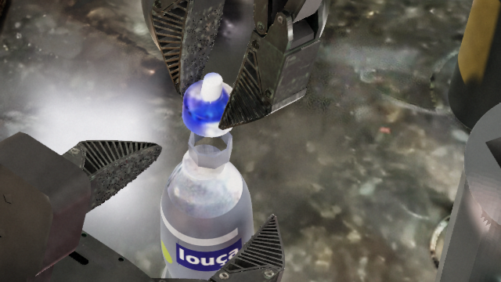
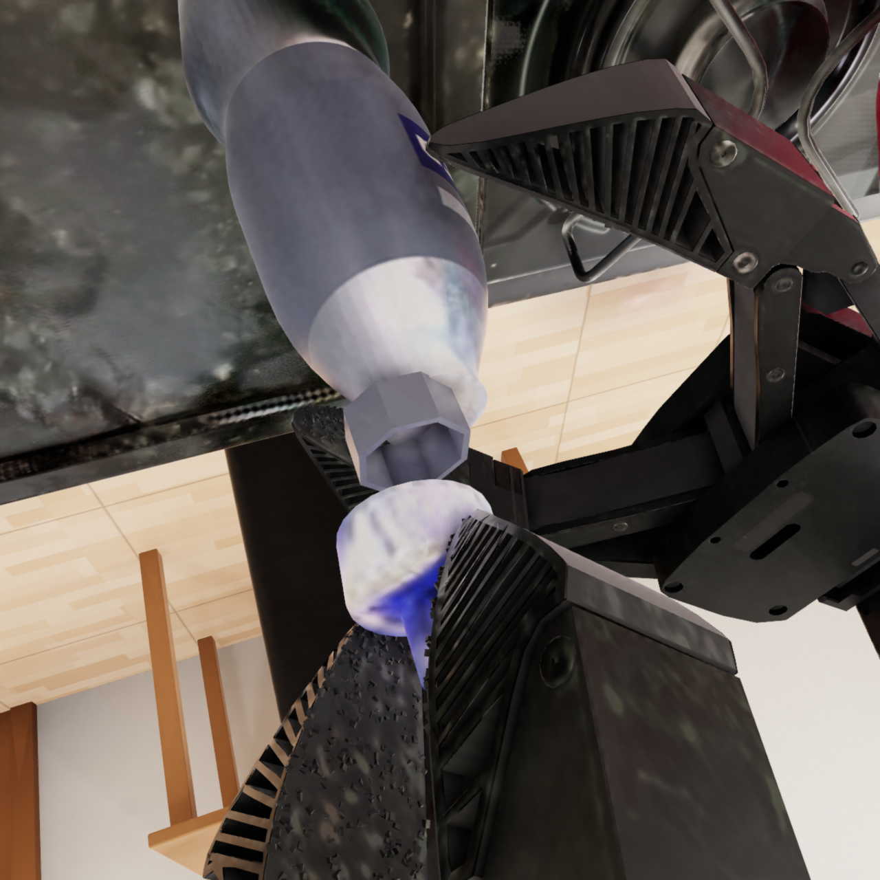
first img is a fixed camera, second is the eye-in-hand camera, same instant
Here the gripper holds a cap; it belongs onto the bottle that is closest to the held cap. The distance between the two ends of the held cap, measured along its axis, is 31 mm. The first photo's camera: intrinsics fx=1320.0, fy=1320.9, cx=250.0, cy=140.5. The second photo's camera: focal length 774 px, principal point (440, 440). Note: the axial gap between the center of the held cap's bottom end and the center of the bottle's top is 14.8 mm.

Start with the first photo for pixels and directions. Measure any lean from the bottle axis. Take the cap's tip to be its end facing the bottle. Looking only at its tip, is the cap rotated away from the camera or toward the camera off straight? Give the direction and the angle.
Toward the camera, 5°

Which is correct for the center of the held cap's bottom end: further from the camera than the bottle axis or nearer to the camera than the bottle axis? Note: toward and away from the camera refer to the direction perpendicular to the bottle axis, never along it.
Further

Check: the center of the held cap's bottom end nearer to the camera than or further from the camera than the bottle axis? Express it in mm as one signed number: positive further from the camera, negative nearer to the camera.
5.0

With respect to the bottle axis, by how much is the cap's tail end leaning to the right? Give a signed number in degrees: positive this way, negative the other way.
6
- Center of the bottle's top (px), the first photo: (210, 139)
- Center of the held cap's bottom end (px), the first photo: (209, 116)
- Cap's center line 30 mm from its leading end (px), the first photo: (213, 80)
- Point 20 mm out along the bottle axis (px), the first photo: (209, 118)
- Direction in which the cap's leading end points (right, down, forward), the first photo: [-0.09, 0.63, 0.77]
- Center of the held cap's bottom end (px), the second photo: (414, 528)
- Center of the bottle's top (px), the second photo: (415, 458)
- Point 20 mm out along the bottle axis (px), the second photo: (447, 541)
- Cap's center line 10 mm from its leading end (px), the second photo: (425, 572)
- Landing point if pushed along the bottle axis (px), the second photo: (392, 467)
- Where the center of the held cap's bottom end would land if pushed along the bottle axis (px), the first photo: (209, 132)
